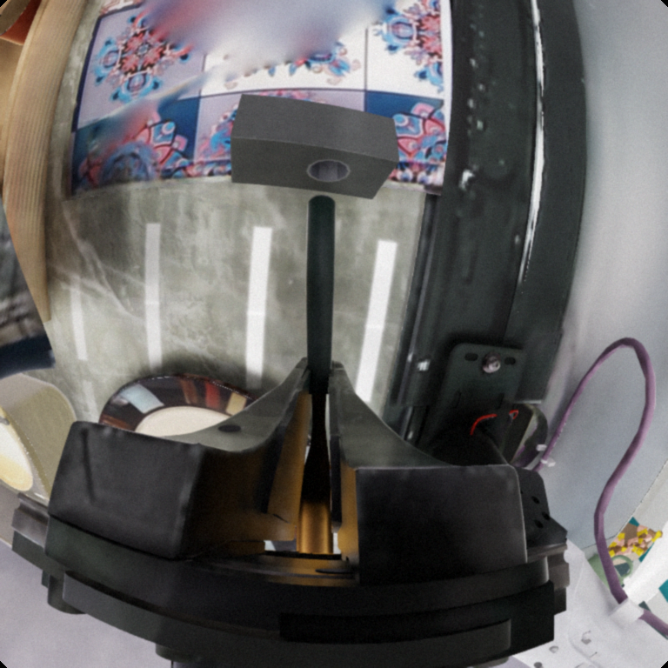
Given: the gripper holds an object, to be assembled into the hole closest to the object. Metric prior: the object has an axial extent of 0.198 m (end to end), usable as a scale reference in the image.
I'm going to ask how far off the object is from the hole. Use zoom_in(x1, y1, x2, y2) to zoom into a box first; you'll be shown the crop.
zoom_in(240, 150, 420, 330)
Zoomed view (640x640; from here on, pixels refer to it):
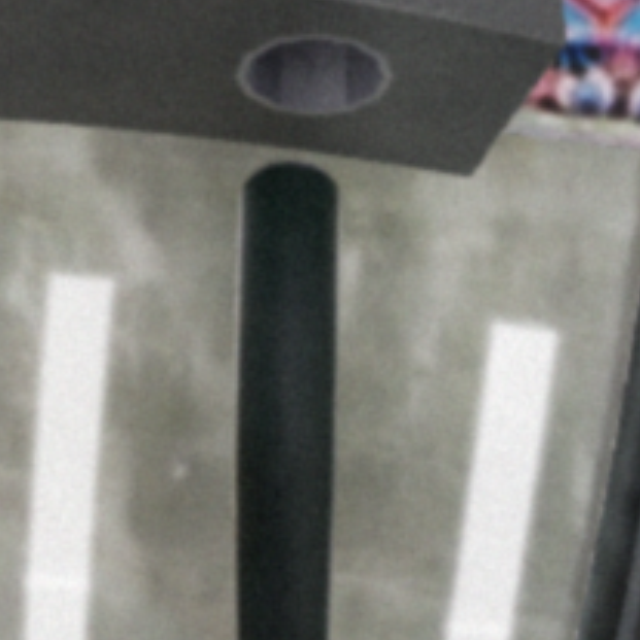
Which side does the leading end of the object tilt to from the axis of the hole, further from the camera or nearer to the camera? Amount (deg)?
0°
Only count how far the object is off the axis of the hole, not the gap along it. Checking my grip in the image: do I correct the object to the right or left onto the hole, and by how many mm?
Right, 2.7 mm
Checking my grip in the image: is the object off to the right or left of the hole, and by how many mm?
Left, 2.7 mm
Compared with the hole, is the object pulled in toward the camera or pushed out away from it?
Pushed out
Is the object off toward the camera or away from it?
away
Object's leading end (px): (290, 172)
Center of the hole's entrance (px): (314, 76)
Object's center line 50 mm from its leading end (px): (282, 529)
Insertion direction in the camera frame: [0.01, -0.99, 0.16]
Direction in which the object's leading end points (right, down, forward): [0.01, -0.99, 0.16]
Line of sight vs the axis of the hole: 52°
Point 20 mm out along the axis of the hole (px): (311, 203)
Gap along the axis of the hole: 8.5 mm
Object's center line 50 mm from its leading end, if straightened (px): (281, 530)
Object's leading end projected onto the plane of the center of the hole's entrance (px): (292, 122)
